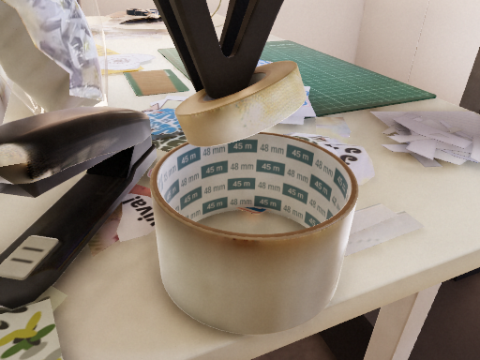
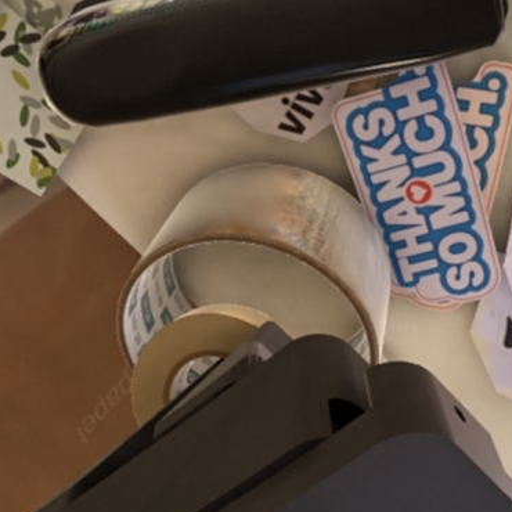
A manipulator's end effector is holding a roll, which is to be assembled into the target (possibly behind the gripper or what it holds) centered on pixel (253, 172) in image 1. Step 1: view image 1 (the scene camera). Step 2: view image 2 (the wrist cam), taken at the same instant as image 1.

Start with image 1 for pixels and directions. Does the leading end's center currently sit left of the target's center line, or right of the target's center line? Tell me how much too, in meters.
left, 0.004 m
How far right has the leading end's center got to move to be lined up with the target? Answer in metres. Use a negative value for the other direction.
+0.004
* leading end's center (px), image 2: (229, 388)
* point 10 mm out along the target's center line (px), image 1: (255, 149)
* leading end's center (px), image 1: (245, 117)
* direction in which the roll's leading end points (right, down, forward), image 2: [0.34, -0.08, 0.94]
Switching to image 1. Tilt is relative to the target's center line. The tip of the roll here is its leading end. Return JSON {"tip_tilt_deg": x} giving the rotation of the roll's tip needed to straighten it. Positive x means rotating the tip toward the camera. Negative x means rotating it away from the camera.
{"tip_tilt_deg": -5}
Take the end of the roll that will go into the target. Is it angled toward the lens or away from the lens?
Toward the lens
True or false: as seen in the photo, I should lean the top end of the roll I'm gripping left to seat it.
False
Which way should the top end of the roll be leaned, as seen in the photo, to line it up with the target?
Right
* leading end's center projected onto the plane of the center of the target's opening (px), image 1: (244, 167)
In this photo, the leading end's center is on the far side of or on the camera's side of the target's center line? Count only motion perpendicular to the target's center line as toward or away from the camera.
far side
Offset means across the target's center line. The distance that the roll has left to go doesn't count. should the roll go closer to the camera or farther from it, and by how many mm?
closer to the camera, 3 mm
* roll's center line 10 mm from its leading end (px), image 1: (236, 92)
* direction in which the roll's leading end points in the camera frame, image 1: [0.36, 0.84, 0.41]
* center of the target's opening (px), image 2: (242, 352)
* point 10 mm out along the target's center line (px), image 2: (234, 373)
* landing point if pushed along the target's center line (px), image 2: (248, 339)
